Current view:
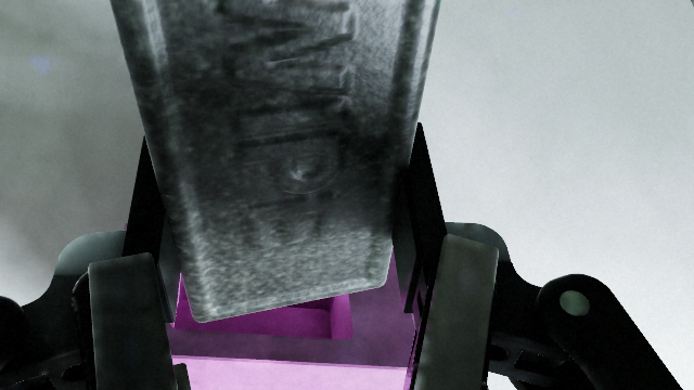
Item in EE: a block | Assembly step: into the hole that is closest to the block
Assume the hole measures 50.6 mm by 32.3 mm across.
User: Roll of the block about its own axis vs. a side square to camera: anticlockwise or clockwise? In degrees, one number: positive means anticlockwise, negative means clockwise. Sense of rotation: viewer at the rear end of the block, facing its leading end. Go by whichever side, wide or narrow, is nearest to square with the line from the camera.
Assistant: 10
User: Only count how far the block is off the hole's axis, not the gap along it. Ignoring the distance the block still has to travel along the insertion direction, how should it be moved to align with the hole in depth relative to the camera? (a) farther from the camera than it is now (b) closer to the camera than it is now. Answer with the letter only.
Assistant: a
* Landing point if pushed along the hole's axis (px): x=271, y=306
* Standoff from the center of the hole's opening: 19.9 mm
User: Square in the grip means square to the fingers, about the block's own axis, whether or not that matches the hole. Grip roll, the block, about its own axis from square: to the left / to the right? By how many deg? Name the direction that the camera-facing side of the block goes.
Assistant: 11° right
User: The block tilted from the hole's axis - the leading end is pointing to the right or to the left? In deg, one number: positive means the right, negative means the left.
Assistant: 8
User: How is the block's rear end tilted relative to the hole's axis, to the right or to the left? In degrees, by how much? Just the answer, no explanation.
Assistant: 8° left
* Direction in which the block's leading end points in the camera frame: [-0.06, 0.64, 0.77]
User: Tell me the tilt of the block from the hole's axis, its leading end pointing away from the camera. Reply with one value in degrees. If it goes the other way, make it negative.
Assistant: 13
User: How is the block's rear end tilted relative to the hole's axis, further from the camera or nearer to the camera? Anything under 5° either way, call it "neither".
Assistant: Nearer
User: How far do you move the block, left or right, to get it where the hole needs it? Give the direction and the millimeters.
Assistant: 2.8 mm left
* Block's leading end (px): x=281, y=257
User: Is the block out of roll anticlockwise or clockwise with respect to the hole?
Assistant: Anticlockwise
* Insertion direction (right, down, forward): [-0.21, 0.77, 0.60]
